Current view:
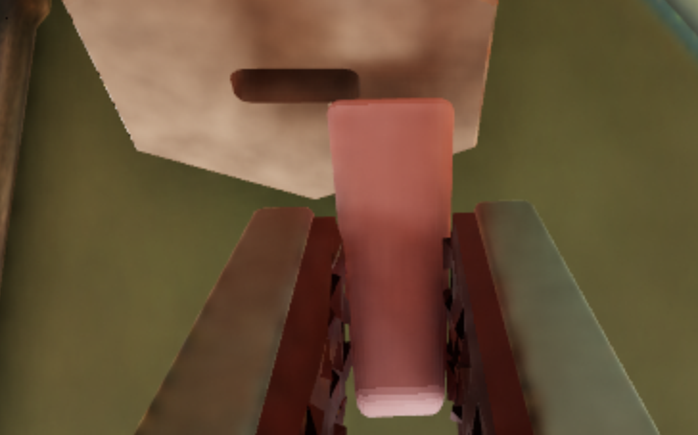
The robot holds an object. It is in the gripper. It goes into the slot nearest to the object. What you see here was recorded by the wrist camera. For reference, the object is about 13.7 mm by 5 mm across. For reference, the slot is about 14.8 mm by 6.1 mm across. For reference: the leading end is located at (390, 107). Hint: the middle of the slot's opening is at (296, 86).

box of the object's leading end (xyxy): [327, 92, 453, 122]
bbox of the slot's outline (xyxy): [230, 68, 360, 102]
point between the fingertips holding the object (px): (397, 293)
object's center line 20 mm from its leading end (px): (396, 270)
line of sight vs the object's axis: 52°
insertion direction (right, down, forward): [-0.04, -0.87, 0.49]
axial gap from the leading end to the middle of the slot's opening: 6 mm
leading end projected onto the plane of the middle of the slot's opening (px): (389, 68)
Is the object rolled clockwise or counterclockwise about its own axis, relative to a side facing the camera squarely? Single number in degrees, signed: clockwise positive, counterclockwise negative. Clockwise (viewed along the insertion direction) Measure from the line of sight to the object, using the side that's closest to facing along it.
1
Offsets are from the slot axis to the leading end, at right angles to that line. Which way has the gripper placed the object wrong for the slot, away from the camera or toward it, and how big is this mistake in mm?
Toward the camera, 4 mm.
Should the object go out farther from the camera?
Yes
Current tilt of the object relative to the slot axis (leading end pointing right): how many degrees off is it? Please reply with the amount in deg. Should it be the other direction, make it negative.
-1
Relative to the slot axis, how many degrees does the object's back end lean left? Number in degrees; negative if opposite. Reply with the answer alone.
-1
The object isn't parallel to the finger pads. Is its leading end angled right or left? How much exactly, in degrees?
1° left
